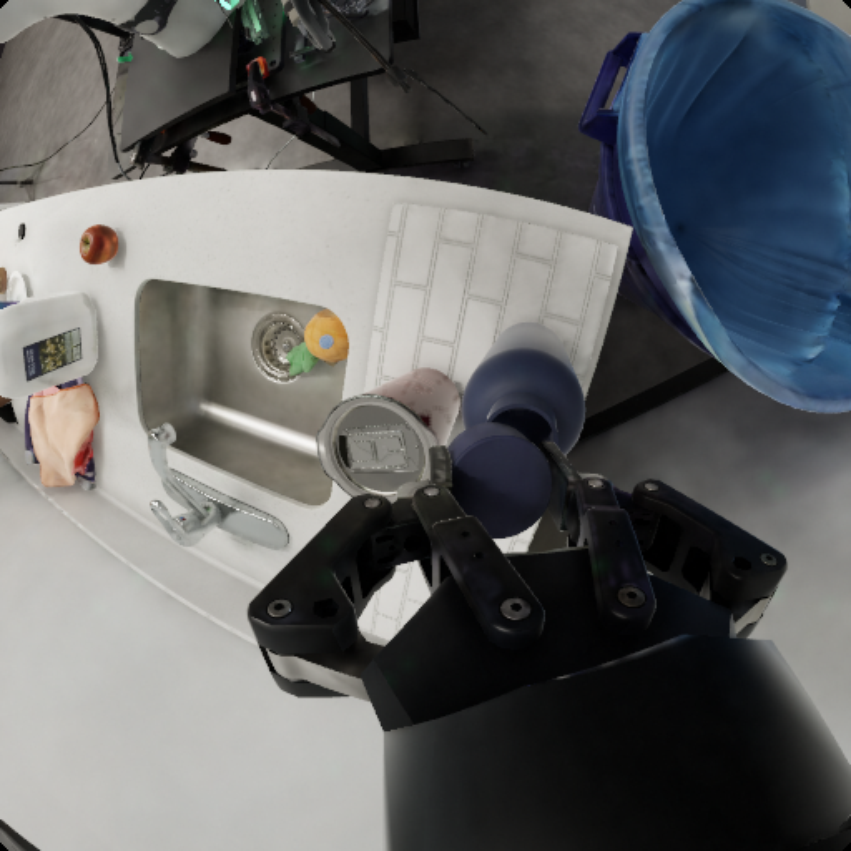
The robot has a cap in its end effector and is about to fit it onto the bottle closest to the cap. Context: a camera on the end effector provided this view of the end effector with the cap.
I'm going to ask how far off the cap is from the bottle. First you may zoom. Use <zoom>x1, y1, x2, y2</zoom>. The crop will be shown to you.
<zoom>400, 340, 620, 560</zoom>
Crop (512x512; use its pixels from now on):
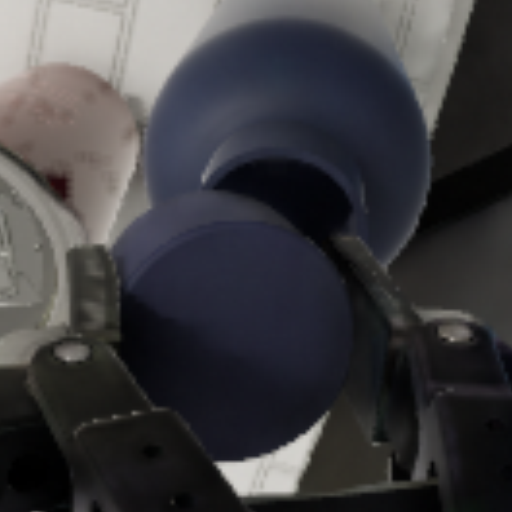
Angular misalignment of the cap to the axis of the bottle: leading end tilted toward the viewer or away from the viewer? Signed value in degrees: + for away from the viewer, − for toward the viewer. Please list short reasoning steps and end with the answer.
Leading end at [206, 299]
20 mm back along its center line: [226, 334]
If it were straight, that would be at [192, 349]
The difference has a component of 19.3 px toward the viewer
At about 5.16 px/mm, that's 19.3 / 5.16 = 3.7 mm
Its back end leans asin(3.7 / 20) = 11° that way, so its leading end points away from the viewer
Final answer: 11
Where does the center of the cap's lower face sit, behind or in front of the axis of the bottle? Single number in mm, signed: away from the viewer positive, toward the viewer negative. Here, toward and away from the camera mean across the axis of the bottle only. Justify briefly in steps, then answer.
Leading end at [206, 299], bottle at [277, 234]
Gap along the axis ≈ 17.1 mm
Pushed straight on, it lands at [216, 263]
Its miss has a component of 41.2 px away from the viewer
Scale that way ≈ 4.54 px/mm
Offset = 41.2 / 4.54 = 9.1 mm
Final answer: 9.1
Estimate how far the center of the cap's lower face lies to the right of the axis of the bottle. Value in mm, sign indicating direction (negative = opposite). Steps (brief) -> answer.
Leading end at [206, 299], bottle at [277, 234]
Gap along the axis ≈ 17.1 mm
Pushed straight on, it lands at [216, 263]
Its miss has a component of 54.3 px to the left
Scale that way ≈ 4.9 px/mm
Offset = 54.3 / 4.9 = 11.1 mm
Final answer: -11.1
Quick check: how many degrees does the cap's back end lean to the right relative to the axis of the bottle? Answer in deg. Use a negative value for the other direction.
15
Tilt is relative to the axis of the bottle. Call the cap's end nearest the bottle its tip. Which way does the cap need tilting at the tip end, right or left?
Right
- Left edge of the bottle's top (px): [188, 216]
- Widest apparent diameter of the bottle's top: 181 px
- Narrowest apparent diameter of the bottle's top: 167 px
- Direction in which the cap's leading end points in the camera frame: [-0.02, -0.19, 0.98]
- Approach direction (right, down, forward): [0.26, -0.33, 0.91]
